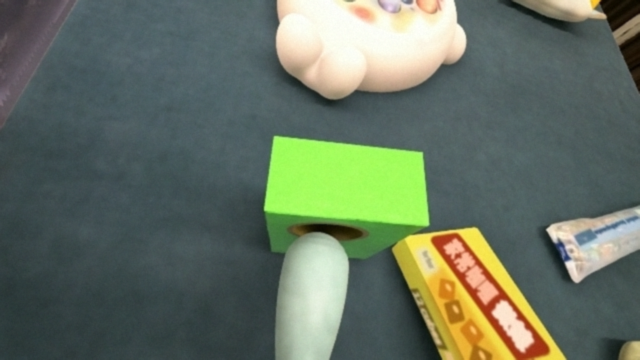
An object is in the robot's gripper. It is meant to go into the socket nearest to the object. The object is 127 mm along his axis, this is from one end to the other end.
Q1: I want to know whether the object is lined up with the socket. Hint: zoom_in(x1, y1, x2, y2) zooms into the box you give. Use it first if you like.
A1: zoom_in(210, 150, 420, 360)
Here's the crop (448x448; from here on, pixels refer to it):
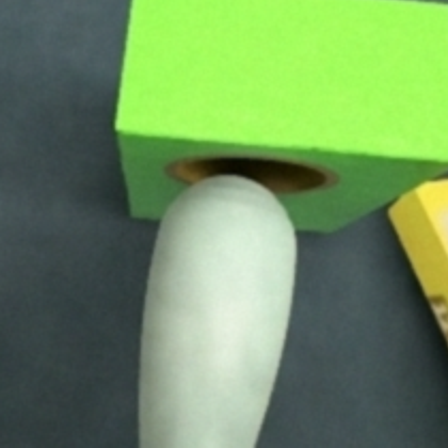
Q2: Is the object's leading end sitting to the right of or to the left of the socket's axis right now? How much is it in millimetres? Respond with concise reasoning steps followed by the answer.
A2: Leading end at [236, 179], socket at [251, 176]
Gap along the axis ≈ 0.7 mm
Pushed straight in, it lands at [237, 176]
Its miss has a component of 14.6 px left
Scale that way ≈ 4.13 px/mm
Offset = 14.6 / 4.13 = 3.5 mm
Final answer: Left, 3.5 mm
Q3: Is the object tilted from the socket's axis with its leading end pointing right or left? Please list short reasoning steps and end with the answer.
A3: Leading end at [236, 179]
50 mm back along its center line: [200, 412]
If it were straight, that would be at [224, 413]
The difference has a component of 23.0 px left
At about 4.85 px/mm, that's 23.0 / 4.85 = 4.7 mm
Its tail end leans asin(4.7 / 50) = 5° that way, so its leading end points right
Final answer: Right
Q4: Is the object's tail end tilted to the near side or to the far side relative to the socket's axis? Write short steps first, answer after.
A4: If it were straight, the object would be seen about 77° from end-on
It's seen about 69° from end-on
Its tail end leans 77 - 69 = 8° to the near side, so its leading end points to the far side
Final answer: Near side
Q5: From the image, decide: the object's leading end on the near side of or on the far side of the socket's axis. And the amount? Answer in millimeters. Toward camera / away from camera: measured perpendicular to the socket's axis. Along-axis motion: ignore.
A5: Can't tell exactly from this view: probably between 3.0 mm to the near side and 7.0 mm to the far side. A closer look or another angle would help.
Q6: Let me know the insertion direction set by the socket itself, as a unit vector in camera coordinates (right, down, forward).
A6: [0.05, -0.92, 0.39]
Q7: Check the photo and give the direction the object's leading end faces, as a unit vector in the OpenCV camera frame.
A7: [0.15, -0.85, 0.51]
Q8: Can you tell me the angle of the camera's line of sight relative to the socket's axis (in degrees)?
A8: 77°
